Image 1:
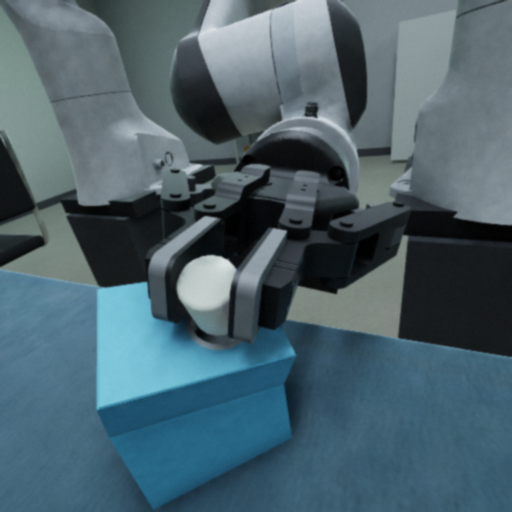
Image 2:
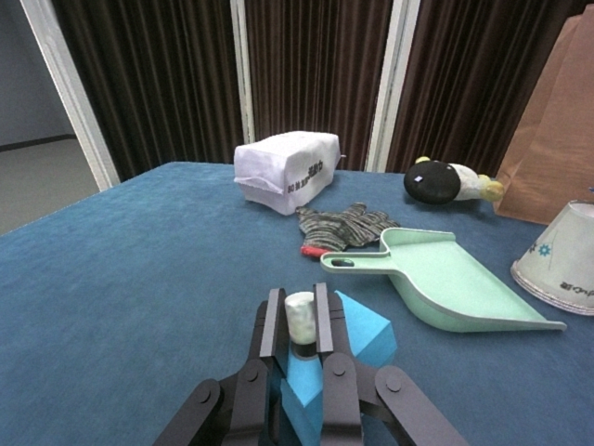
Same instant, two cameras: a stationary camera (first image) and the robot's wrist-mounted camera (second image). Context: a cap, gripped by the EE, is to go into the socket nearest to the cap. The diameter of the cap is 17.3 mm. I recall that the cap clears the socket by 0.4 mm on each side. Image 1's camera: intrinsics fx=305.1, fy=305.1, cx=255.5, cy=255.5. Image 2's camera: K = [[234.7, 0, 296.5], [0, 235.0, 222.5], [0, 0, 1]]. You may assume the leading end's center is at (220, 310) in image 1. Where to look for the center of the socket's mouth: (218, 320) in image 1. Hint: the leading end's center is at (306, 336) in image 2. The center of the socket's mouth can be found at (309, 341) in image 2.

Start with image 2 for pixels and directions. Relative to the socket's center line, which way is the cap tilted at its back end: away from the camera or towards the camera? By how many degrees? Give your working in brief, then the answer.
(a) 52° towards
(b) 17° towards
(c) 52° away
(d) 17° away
If it were straight, the cap would be seen about 45° from end-on
It's seen about 62° from end-on
Its back end leans 62 - 45 = 17° away from the camera, so its leading end points towards the camera
So: d
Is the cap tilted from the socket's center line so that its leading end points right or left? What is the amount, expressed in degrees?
Left, 14°
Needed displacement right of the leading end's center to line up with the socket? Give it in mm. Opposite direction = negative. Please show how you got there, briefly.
Leading end at (306, 336), socket at (309, 341)
Gap along the axis ≈ 5.1 mm
Pushed straight in, it lands at (309, 342)
Its miss has a component of 0.7 px left
Scale that way ≈ 1.85 px/mm
Offset = 0.7 / 1.85 = 0.4 mm
So: 0.4
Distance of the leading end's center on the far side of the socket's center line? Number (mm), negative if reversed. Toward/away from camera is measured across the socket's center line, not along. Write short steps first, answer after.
Image 2: leading end at (306, 336), socket at (309, 341)
Image 1: leading end at (220, 310), socket at (218, 320)
Let g be the gap along the axis, d the offset away from image 2's camera, and s the offset to the right in image 2
s ≈ -0.4 mm
In image 2 it looks 3.3 mm out along the axis: 0.69 g + 0.72 d = 3.3
In image 1 it looks 3.3 mm out along the axis: 0.6 g - 0.8 d - 0.06 s = 3.3
Solving: g = 5.1 mm, d = -0.3 mm
So: -0.3
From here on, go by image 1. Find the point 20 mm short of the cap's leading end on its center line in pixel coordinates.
(207, 283)
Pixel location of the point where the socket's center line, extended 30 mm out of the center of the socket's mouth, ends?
(225, 255)
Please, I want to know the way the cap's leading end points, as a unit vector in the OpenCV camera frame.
[0.08, 0.54, 0.84]
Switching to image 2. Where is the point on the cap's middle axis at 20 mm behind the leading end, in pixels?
(300, 300)
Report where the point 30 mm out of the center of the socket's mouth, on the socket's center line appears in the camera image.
(291, 300)
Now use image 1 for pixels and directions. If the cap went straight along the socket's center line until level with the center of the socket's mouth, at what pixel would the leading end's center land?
(219, 320)
